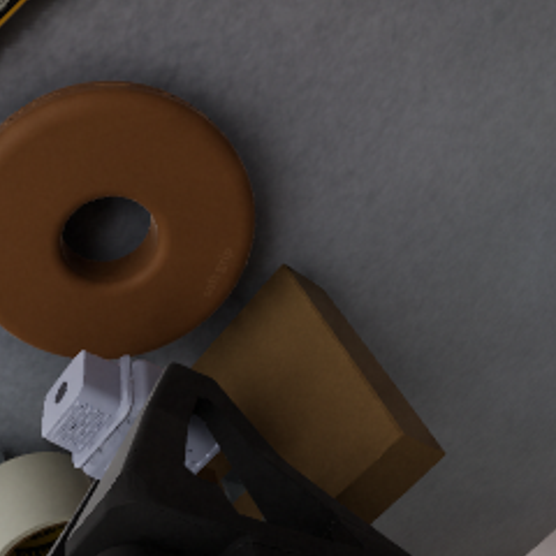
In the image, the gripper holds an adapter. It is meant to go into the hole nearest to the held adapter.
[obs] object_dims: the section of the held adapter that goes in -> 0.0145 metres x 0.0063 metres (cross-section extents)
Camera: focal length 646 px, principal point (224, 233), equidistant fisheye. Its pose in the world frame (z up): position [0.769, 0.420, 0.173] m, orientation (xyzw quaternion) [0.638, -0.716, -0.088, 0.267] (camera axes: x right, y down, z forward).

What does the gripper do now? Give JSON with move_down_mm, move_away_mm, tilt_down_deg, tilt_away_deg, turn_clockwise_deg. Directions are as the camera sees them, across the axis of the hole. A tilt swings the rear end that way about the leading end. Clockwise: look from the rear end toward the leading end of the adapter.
{"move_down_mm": -0.1, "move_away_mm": -0.4, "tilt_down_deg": 2, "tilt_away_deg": -6, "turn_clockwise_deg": -4}
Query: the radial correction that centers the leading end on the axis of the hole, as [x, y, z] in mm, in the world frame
[0.2, -0.2, 0.3]
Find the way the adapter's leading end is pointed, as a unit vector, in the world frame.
[-0.65, -0.75, 0.11]
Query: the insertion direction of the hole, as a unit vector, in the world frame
[-0.69, -0.73, 0.00]
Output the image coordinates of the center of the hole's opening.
(246, 472)
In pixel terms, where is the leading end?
(229, 466)
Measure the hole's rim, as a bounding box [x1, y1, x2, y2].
[223, 441, 271, 502]
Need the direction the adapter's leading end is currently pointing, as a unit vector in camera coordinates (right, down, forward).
[0.78, 0.49, 0.39]
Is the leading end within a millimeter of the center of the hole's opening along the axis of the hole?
No
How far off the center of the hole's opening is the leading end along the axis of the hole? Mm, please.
6.4 mm
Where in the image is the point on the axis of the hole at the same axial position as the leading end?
(230, 466)
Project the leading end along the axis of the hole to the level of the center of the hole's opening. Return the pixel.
(245, 472)
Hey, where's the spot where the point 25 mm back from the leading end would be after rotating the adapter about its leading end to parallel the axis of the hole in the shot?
(161, 440)
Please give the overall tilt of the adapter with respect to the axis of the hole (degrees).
7
